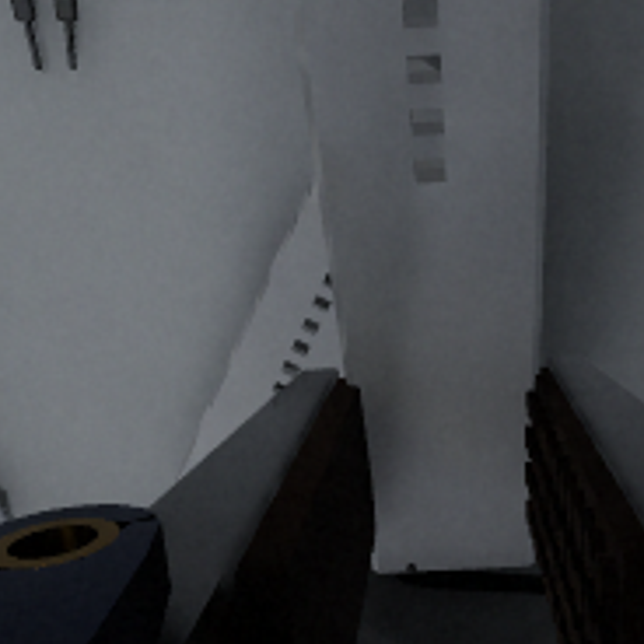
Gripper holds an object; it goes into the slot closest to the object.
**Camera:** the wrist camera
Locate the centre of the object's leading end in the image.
(453, 564)

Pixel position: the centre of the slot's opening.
(478, 581)

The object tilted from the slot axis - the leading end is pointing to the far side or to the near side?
Far side

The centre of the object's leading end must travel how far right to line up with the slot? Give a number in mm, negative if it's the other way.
3.6

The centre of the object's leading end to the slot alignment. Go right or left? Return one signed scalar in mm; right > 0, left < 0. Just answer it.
3.6

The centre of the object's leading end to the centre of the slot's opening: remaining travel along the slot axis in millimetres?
2.8 mm

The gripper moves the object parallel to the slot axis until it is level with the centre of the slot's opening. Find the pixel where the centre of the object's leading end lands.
(451, 582)

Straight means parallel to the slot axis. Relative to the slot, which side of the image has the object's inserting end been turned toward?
Right

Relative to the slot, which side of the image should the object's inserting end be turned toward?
Left

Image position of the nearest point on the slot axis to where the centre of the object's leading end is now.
(480, 563)

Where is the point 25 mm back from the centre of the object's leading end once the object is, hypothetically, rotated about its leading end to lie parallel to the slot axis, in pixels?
(471, 387)

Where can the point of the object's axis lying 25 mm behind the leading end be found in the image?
(445, 418)
